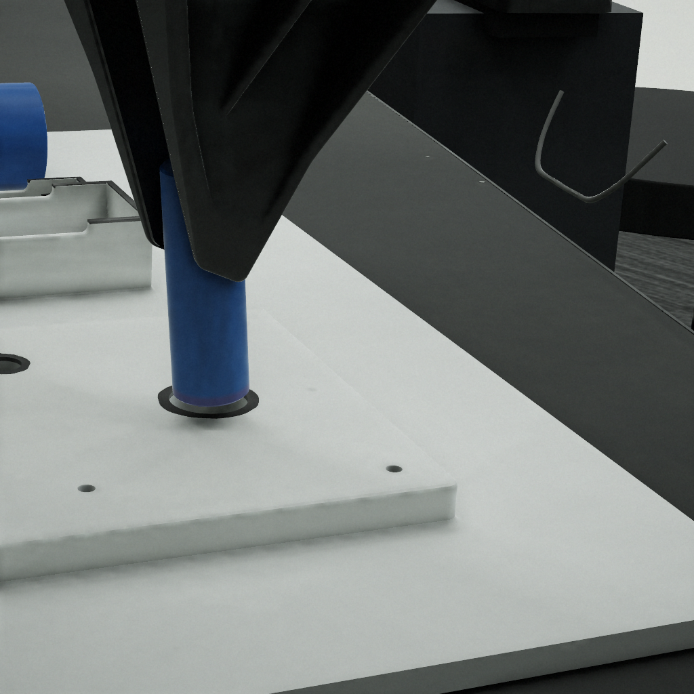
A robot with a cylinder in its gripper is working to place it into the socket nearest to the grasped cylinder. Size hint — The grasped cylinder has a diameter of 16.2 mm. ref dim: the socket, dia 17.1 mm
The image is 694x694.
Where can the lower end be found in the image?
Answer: (211, 391)
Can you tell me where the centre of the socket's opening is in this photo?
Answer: (208, 398)
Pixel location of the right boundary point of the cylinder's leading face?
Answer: (249, 389)
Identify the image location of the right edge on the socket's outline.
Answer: (248, 400)
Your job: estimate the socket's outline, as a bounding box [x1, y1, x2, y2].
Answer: [168, 384, 248, 413]
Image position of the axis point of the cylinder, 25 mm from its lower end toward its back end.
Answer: (205, 280)
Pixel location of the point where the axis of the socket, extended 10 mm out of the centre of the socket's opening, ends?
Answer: (209, 355)
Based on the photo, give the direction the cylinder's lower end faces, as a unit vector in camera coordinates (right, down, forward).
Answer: [0.02, 0.92, 0.40]
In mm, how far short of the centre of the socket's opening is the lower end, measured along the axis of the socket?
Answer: 5.8 mm
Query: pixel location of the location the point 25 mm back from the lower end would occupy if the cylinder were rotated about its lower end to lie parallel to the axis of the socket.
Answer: (214, 278)
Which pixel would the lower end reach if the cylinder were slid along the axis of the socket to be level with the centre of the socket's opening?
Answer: (210, 417)
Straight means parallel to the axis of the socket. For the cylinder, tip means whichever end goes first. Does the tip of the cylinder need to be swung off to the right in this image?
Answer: No.
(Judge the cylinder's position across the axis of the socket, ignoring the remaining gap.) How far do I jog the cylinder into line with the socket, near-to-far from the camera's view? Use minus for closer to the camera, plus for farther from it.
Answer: +10.2 mm
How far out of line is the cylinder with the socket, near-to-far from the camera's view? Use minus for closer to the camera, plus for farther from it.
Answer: -10.2 mm
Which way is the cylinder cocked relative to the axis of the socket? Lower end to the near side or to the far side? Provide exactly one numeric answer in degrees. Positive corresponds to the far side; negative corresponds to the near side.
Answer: 3
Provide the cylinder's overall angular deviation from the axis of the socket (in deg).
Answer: 5°
